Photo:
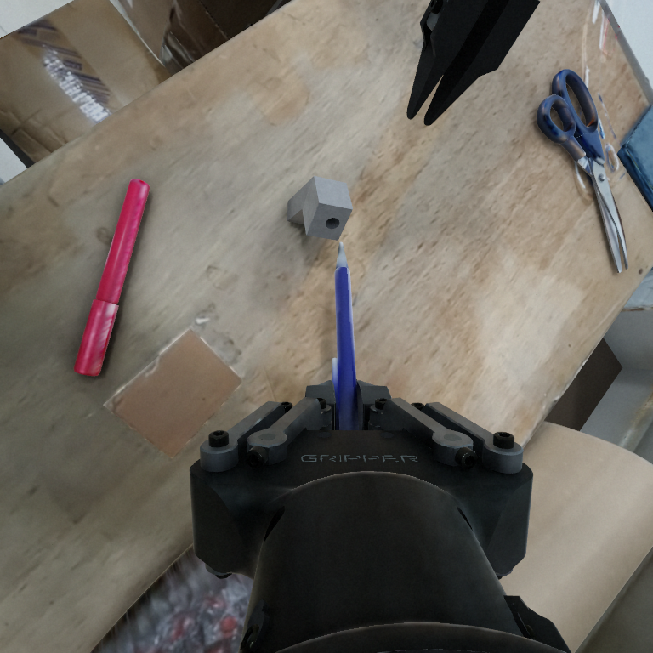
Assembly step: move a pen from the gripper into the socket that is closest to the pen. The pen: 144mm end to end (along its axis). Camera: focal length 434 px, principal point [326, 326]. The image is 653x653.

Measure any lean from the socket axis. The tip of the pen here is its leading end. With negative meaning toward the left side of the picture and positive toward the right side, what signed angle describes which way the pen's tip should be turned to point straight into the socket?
-7°

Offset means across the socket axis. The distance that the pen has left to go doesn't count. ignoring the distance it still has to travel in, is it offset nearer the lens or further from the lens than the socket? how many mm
nearer the lens, 5 mm

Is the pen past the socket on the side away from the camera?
No

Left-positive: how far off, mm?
-3 mm

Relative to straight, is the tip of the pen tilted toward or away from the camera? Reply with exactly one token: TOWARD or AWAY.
TOWARD
